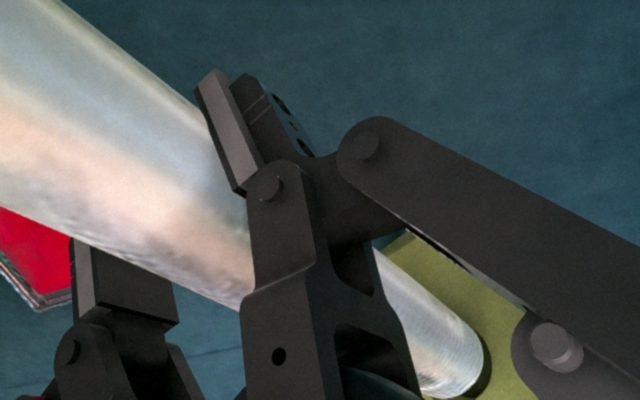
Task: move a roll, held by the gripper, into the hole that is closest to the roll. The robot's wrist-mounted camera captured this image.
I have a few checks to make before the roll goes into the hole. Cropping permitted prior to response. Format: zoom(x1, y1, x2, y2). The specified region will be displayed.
zoom(360, 230, 530, 400)
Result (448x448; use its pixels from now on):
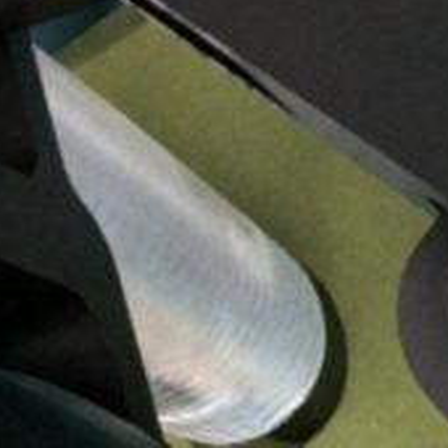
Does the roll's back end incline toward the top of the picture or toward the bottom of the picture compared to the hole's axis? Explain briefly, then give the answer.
Leading end at (226, 338)
20 mm back along its center line: (175, 307)
If it were straight, that would be at (176, 344)
The difference has a component of 36.7 px toward the top of the picture
At about 6.7 px/mm, that's 36.7 / 6.7 = 5.5 mm
Its back end leans asin(5.5 / 20) = 16° that way, so its leading end points toward the bottom of the picture
Final answer: up
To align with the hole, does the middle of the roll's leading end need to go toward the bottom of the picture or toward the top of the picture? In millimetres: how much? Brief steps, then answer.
Leading end at (226, 338), hole at (237, 347)
Gap along the axis ≈ 5.8 mm
Pushed straight in, it lands at (239, 336)
Its miss has a component of 10.5 px toward the top of the picture
Scale that way ≈ 6.18 px/mm
Offset = 10.5 / 6.18 = 1.7 mm
Final answer: down, 1.7 mm
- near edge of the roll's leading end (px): (327, 325)
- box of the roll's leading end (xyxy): [132, 237, 327, 444]
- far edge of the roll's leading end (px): (132, 349)
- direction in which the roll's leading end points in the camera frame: [0.57, 0.45, 0.69]
